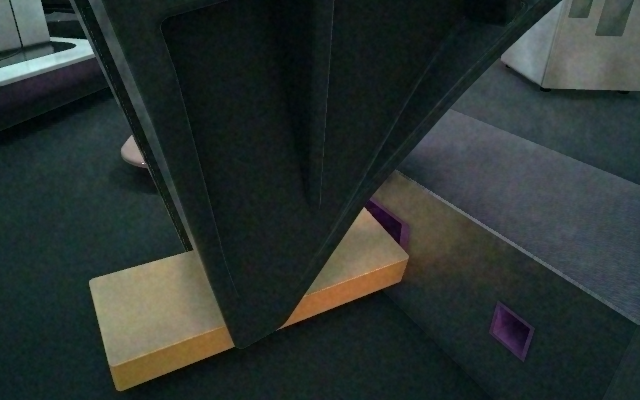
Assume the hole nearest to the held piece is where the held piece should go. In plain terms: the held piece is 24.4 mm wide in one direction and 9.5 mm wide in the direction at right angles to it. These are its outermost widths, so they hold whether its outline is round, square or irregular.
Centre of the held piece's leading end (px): (380, 240)
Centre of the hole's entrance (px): (372, 219)
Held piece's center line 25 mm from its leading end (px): (305, 265)
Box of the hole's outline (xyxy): [348, 185, 402, 257]
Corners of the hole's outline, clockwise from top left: (350, 185), (402, 224), (397, 257), (348, 215)
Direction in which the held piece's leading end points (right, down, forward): [0.86, -0.23, 0.45]
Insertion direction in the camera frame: [0.87, -0.22, 0.44]
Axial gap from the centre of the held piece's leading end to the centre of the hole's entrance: 0.8 mm
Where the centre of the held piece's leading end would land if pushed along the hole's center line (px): (383, 239)
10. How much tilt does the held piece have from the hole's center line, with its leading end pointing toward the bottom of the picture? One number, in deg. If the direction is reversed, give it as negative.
-1
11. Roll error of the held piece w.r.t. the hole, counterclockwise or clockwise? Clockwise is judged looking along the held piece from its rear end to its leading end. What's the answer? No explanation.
Clockwise
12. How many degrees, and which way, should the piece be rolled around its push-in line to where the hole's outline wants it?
11° counterclockwise.
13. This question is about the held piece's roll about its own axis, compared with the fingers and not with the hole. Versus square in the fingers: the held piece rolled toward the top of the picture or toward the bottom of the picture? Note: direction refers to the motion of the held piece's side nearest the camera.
Down
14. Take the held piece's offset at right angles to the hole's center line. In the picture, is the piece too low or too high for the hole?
It's too low in the picture.
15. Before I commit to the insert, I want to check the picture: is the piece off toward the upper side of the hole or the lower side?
It's off toward the lower side in the picture.
